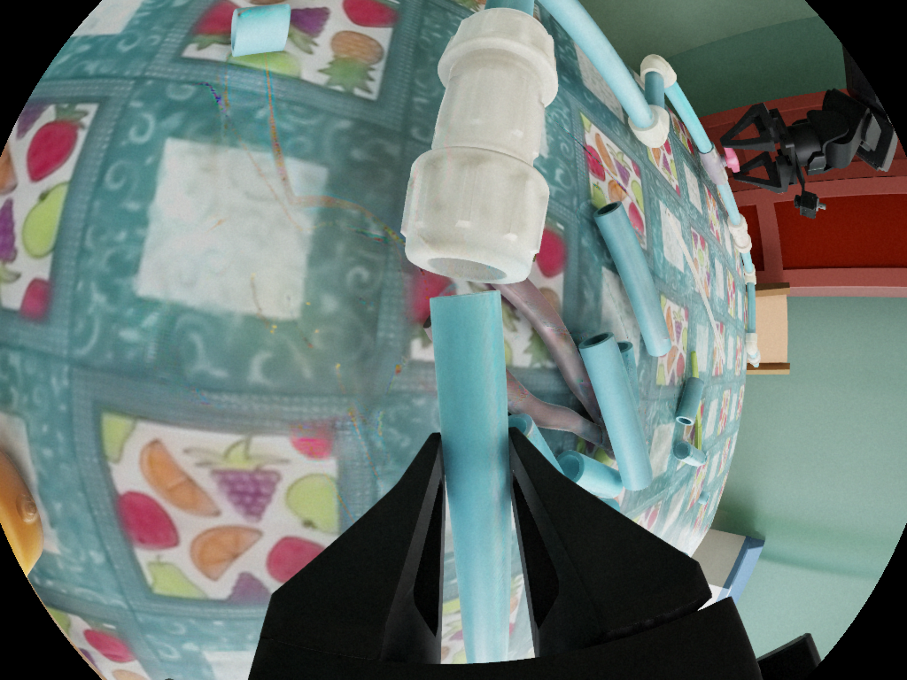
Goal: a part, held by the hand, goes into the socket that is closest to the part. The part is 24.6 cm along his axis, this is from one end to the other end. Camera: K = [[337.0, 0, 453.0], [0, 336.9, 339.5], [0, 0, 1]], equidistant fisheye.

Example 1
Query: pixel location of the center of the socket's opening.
[466, 269]

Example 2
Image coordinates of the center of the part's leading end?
[464, 292]

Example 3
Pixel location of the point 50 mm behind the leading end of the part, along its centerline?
[475, 451]

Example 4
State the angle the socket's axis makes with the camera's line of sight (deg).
77°

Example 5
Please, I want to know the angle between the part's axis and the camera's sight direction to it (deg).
88°

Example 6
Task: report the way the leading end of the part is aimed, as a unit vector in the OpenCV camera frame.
[-0.08, -0.99, -0.11]

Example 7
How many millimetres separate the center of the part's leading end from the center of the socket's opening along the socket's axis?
5.3 mm

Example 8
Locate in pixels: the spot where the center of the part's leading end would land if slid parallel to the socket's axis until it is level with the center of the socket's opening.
[467, 274]

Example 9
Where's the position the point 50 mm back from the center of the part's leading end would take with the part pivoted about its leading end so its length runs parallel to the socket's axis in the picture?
[436, 456]

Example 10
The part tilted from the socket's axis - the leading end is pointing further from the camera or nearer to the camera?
Nearer

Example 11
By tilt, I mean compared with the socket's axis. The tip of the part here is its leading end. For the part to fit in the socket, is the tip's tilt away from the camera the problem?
No

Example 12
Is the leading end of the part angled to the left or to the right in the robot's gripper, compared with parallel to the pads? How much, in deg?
0°

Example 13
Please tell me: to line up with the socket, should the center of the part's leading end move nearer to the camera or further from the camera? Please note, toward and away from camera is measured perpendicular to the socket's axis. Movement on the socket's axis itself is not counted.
Nearer

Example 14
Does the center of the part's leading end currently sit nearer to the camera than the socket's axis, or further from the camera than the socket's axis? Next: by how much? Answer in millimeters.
Further, 6.2 mm

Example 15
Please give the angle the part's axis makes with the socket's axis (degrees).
16°
